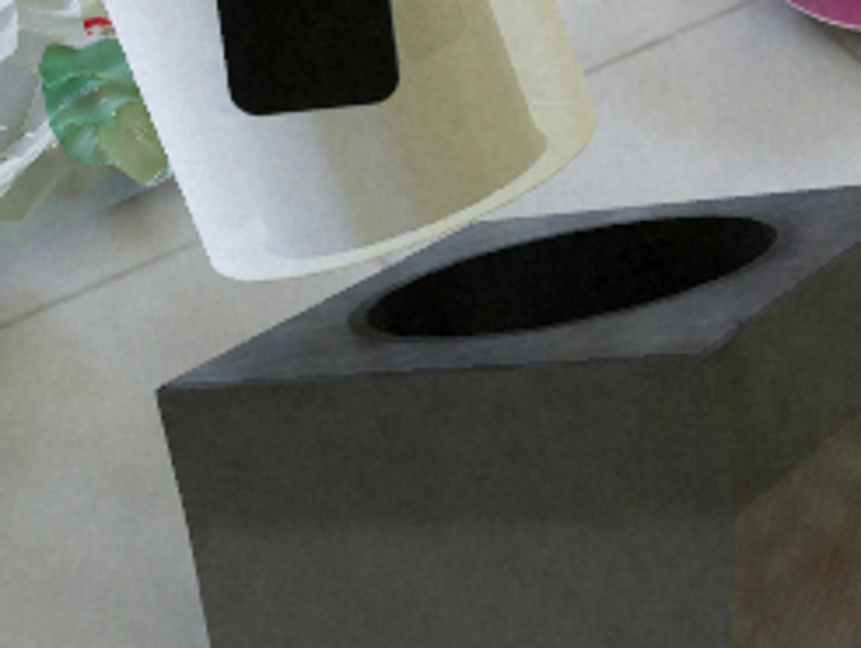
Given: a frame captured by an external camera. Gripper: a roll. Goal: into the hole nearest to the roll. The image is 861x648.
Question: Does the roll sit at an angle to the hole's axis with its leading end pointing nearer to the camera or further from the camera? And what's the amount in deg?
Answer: further, 6 deg
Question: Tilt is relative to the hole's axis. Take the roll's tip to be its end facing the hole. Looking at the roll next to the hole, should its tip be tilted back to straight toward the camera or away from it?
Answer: Its tip should be tilted back toward the camera.
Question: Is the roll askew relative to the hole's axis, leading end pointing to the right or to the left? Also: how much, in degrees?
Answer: right, 8 deg
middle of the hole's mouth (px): [571, 273]
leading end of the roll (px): [406, 191]
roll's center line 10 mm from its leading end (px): [381, 126]
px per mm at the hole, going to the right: 7.0
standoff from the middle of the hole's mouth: 17 mm
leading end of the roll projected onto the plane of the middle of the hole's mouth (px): [431, 302]
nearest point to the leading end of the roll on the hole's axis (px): [547, 161]
